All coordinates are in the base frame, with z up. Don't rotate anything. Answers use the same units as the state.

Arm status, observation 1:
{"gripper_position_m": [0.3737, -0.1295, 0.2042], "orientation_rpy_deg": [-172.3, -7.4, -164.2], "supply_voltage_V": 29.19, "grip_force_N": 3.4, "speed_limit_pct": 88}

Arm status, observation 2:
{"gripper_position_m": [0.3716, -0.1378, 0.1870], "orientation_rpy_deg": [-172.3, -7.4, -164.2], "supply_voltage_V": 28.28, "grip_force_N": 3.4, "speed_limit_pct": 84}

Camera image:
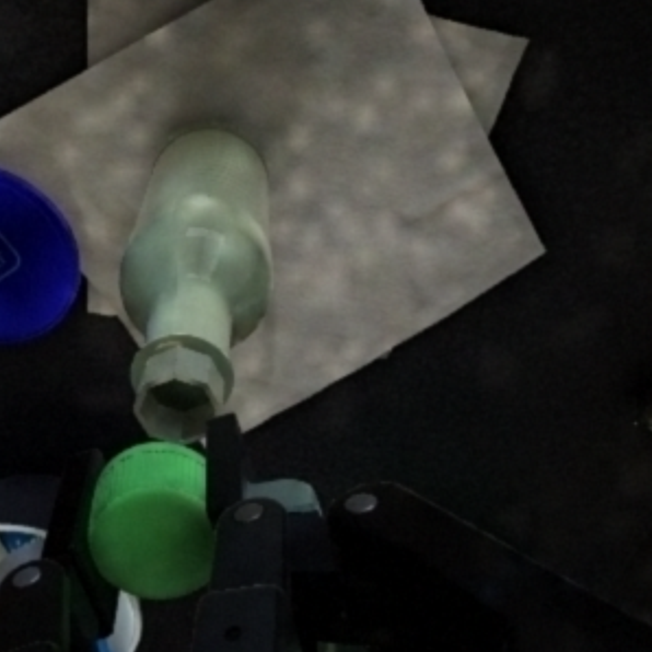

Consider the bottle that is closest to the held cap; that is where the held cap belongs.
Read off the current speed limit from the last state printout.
84%

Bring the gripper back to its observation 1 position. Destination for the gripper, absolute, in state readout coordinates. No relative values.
[0.3737, -0.1295, 0.2042]

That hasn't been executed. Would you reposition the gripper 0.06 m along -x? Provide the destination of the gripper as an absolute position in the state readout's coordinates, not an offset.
[0.3116, -0.1378, 0.1870]
